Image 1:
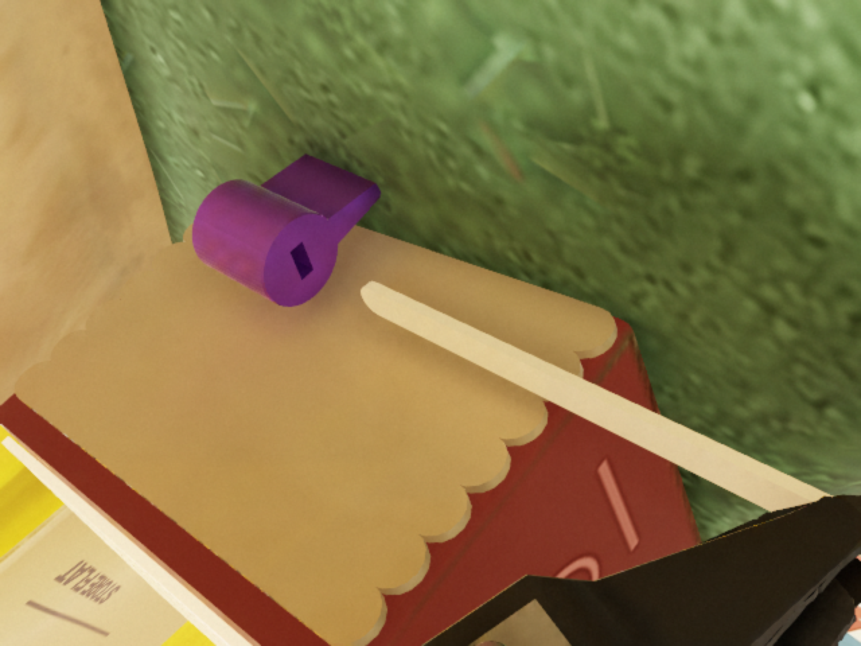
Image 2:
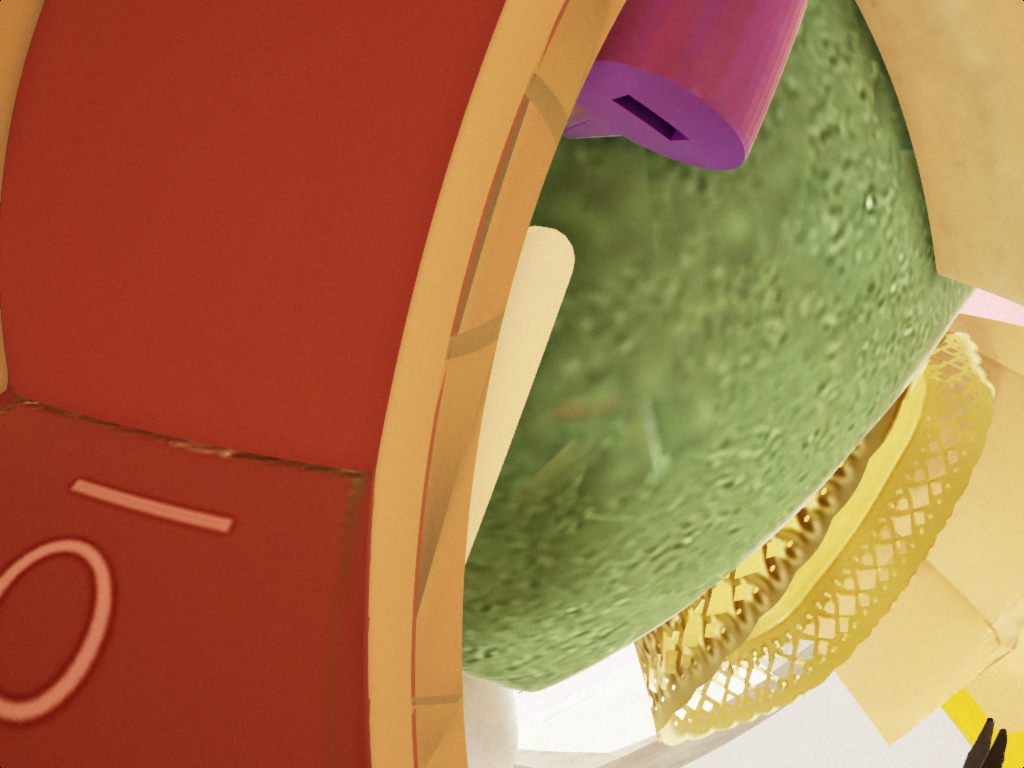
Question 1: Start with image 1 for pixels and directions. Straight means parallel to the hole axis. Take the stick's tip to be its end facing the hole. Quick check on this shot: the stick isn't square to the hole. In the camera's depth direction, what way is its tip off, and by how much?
Away from the camera, 7°
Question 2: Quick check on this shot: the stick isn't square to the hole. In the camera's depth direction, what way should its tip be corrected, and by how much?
Toward the camera, 7°
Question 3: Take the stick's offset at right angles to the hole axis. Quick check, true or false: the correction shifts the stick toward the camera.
True
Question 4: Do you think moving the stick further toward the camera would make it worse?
No
